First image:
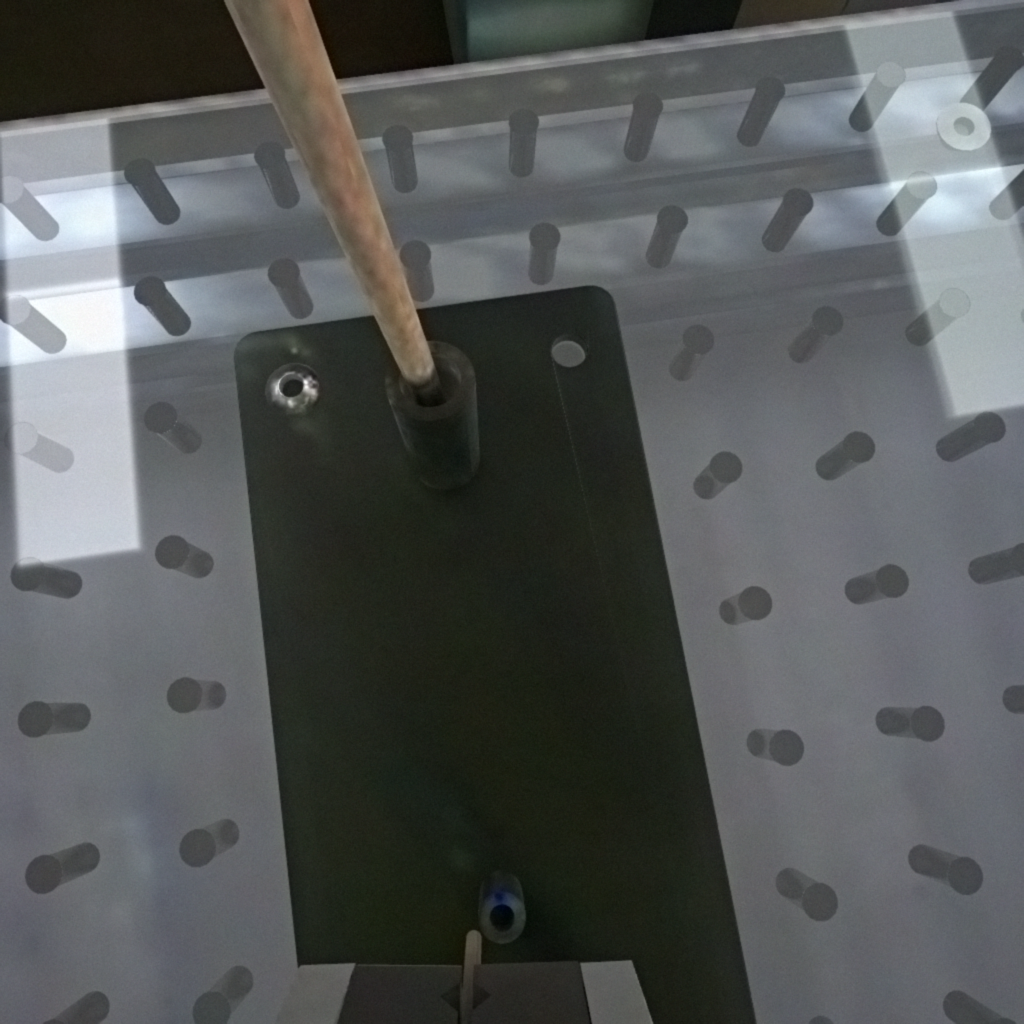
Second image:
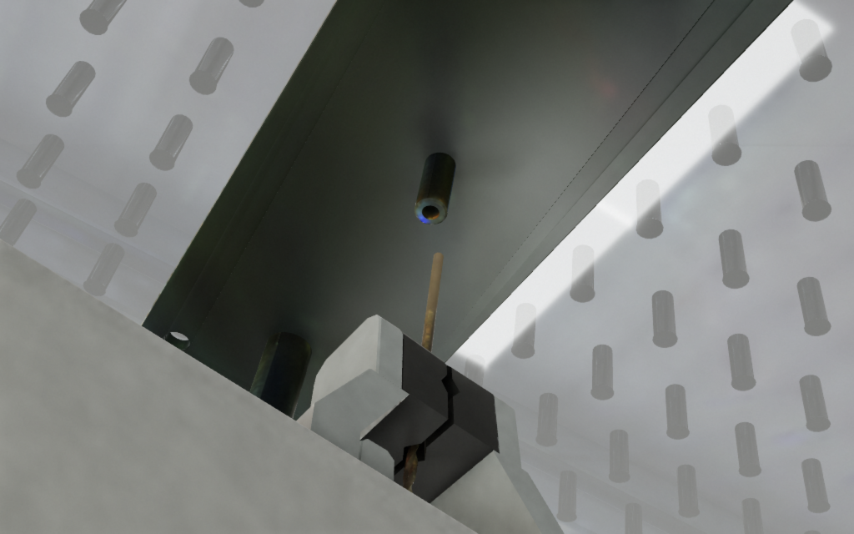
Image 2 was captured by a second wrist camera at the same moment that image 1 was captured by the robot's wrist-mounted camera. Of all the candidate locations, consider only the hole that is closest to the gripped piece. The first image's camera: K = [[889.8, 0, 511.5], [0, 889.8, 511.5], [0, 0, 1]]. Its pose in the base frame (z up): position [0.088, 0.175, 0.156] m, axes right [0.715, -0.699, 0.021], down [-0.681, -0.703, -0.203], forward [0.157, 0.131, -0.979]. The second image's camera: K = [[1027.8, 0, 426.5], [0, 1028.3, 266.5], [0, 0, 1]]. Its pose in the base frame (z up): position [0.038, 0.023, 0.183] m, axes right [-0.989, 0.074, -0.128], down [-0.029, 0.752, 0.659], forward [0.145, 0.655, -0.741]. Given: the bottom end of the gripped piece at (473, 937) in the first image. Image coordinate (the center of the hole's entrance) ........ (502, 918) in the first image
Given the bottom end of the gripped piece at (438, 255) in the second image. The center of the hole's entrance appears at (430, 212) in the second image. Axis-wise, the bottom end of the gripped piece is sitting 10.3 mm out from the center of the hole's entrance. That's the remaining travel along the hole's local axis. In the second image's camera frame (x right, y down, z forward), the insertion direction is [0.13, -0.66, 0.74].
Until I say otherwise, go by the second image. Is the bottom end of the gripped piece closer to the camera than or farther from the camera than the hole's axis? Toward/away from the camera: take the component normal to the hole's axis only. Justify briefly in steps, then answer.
The second image: leading end at (438, 255), hole at (430, 212)
The first image: leading end at (473, 937), hole at (502, 918)
Let g be the gap along the axis, d the offset away from the second image's camera, and s the offset to the right in the second image
s ≈ 3.2 mm
In the second image it looks 8.0 mm out along the axis: 0.63 g + 0.78 d - 0.01 s = 8.0
In the first image it looks 2.1 mm out along the axis: 0.22 g - 0.85 d + 0.48 s = 2.1
Solving: g = 10.3 mm, d = 2.0 mm
Final answer: farther
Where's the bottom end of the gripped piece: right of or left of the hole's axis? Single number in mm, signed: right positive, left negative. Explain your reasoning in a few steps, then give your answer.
Leading end at (438, 255), hole at (430, 212)
Gap along the axis ≈ 10.3 mm
Pushed straight in, it lands at (444, 223)
Its miss has a component of 15.7 px right
Scale that way ≈ 4.89 px/mm
Offset = 15.7 / 4.89 = 3.2 mm
Final answer: +3.2
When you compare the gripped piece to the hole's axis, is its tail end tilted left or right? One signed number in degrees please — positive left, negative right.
-2
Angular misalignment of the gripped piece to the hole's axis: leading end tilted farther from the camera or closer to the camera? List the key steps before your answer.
If it were straight, the gripped piece would be seen about 41° from end-on
It's seen about 38° from end-on
Its tail end leans 41 - 38 = 3° closer to the camera, so its leading end points farther from the camera
Final answer: farther
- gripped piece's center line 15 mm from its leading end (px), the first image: (471, 981)
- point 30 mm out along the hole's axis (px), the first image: (504, 984)
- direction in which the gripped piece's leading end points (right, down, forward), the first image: [-0.03, 0.14, 0.99]
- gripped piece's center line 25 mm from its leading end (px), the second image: (427, 341)
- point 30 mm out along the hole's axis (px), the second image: (409, 314)
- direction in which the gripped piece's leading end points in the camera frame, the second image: [0.09, -0.62, 0.78]
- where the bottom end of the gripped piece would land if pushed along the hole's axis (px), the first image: (475, 918)
